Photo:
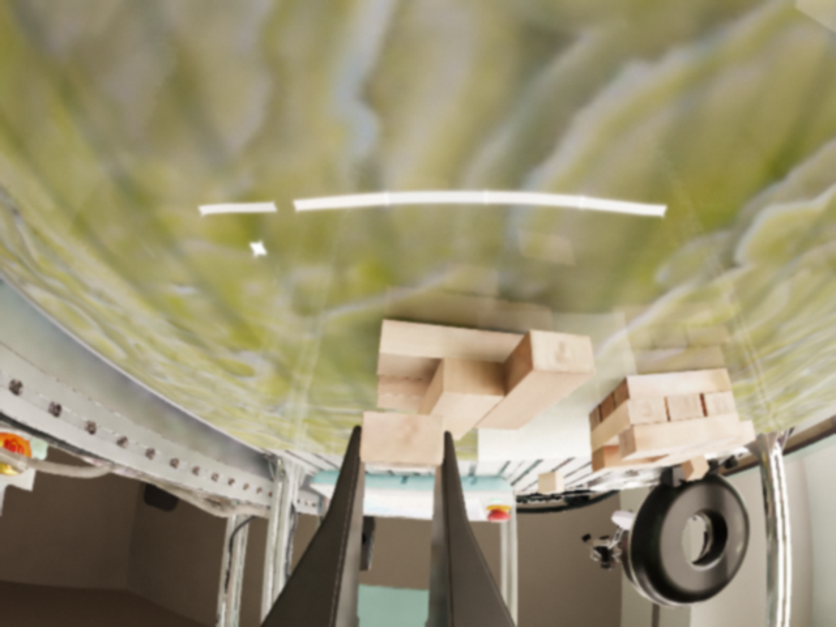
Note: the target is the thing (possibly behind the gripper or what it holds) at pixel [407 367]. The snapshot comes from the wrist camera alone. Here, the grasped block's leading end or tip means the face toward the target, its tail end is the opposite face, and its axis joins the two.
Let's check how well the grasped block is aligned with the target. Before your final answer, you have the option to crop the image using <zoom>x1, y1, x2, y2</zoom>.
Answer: <zoom>320, 300, 490, 470</zoom>
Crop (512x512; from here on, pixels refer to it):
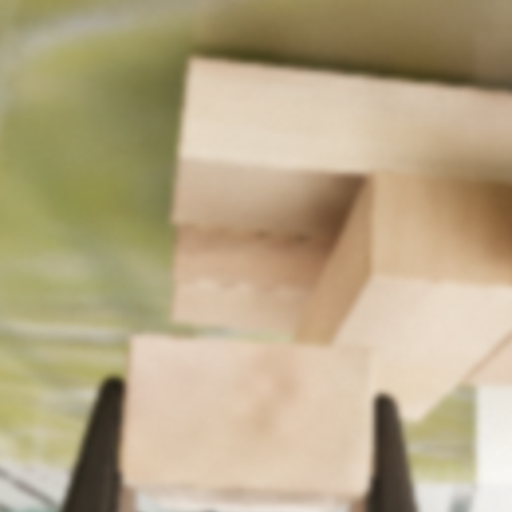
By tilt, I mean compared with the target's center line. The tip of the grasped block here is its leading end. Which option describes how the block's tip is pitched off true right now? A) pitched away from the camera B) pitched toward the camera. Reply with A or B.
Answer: B
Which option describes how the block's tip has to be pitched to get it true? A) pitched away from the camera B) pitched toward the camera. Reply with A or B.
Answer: A
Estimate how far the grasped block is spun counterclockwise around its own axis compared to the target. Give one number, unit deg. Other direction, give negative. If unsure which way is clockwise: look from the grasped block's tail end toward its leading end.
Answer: 5
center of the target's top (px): (262, 202)
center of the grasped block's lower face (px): (249, 391)
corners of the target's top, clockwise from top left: (176, 153), (370, 174), (337, 243), (167, 225)
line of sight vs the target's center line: 67 deg
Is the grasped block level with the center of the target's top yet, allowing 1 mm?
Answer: no
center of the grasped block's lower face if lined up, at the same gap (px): (249, 392)
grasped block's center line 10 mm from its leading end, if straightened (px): (244, 467)
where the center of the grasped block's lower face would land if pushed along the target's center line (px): (262, 200)
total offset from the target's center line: 0.5 mm
